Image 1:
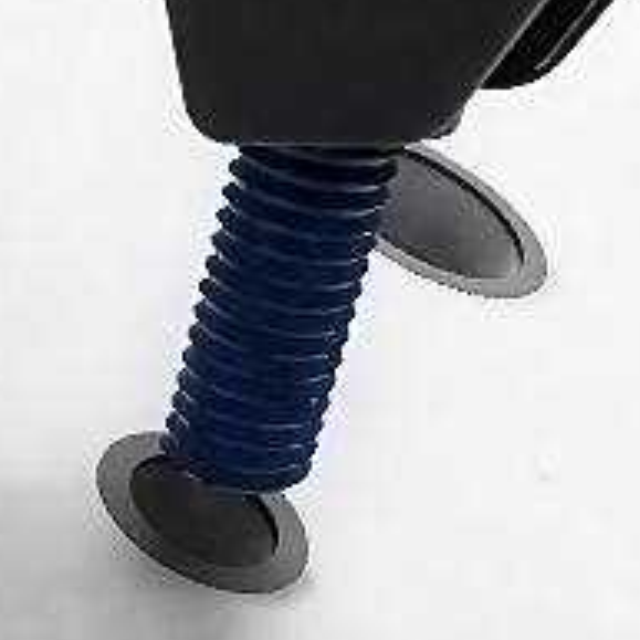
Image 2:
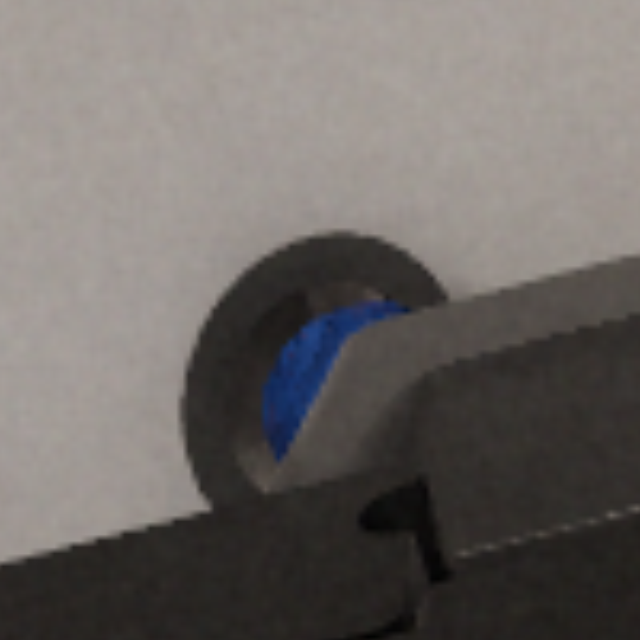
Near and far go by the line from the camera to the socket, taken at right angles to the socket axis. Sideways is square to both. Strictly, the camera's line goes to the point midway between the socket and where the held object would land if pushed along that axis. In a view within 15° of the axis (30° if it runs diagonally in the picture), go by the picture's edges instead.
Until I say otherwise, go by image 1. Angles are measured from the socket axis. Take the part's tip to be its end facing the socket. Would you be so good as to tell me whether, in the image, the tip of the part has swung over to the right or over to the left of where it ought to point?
It has swung 13° over to the right.
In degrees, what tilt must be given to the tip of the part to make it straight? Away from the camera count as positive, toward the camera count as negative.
+7°
